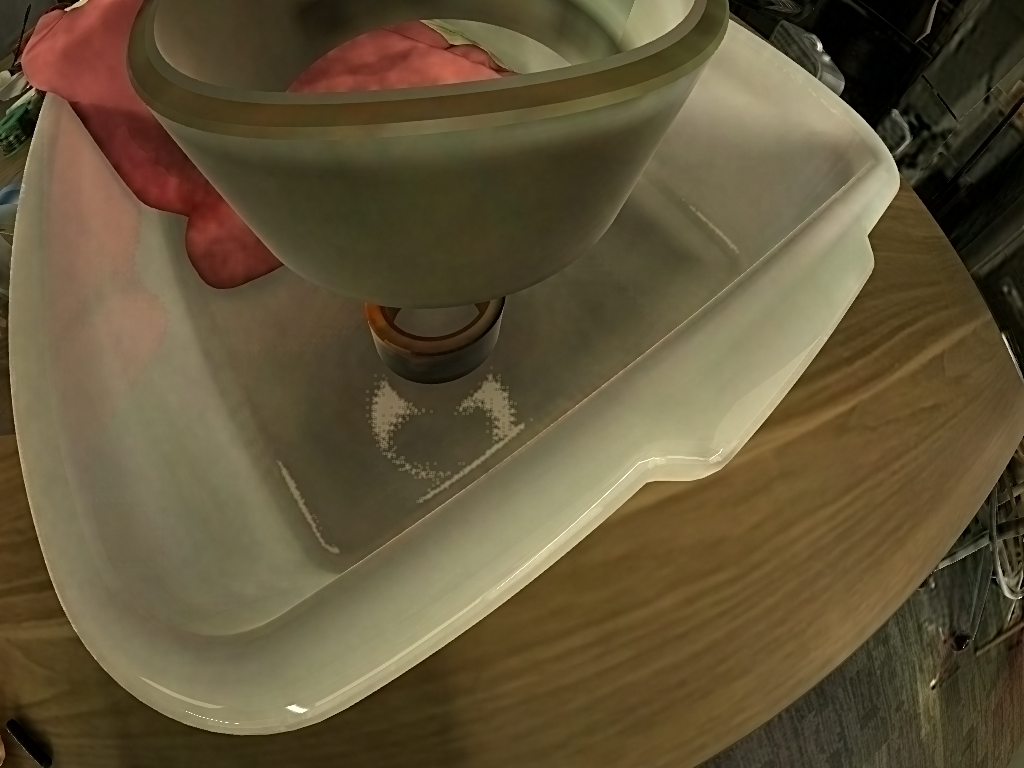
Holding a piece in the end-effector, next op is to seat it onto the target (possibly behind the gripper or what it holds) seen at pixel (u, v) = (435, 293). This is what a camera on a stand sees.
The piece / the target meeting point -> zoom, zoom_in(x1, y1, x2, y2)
zoom_in(90, 0, 720, 630)
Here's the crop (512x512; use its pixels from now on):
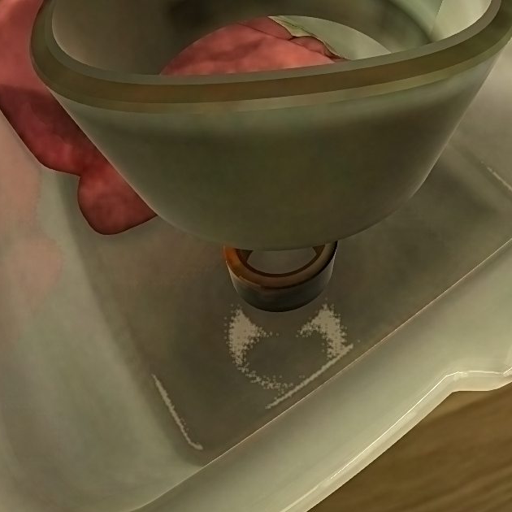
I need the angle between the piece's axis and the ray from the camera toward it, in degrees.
42.8
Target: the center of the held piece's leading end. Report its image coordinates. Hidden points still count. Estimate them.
[277, 96]
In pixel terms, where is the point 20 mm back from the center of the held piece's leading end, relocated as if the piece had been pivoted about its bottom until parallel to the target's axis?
[278, 28]
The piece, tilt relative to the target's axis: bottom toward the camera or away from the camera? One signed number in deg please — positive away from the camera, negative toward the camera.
+13.6
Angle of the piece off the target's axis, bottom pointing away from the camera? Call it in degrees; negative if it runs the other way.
+13.6
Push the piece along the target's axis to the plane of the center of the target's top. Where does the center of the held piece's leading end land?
[280, 238]
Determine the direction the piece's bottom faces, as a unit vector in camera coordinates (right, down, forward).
[-0.09, 0.16, 0.98]
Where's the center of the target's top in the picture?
[281, 238]
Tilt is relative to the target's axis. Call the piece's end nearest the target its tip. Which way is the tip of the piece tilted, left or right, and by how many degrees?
Right, 3.2 degrees
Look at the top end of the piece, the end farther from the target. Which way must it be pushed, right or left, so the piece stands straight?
Right
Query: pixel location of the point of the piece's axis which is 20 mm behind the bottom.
[272, 38]
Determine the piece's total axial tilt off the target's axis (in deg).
14.0
